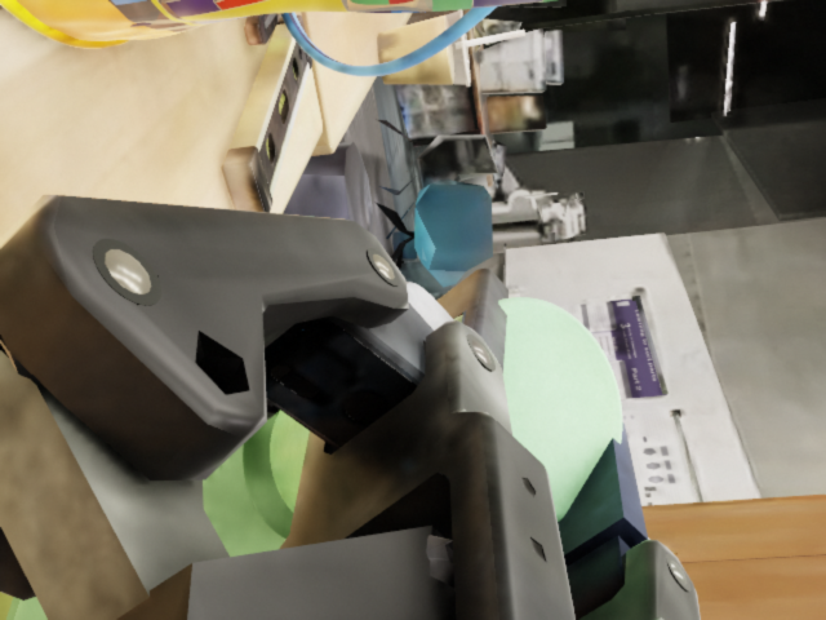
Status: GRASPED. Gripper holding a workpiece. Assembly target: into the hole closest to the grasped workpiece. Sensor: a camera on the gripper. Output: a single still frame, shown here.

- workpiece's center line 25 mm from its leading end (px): (398, 440)
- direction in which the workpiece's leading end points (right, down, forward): [-0.50, 0.22, 0.84]
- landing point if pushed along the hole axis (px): (323, 454)
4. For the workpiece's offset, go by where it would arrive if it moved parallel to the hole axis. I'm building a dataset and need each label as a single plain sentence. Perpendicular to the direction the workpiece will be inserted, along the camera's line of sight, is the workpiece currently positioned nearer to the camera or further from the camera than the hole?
It is positioned further from the camera.
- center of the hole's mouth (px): (317, 457)
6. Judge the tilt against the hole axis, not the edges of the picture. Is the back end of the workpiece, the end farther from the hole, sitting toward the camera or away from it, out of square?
Toward the camera
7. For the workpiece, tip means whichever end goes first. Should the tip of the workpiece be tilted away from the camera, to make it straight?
No
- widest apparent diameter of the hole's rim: 175 px
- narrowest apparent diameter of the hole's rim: 141 px
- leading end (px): (344, 452)
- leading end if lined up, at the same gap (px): (339, 455)
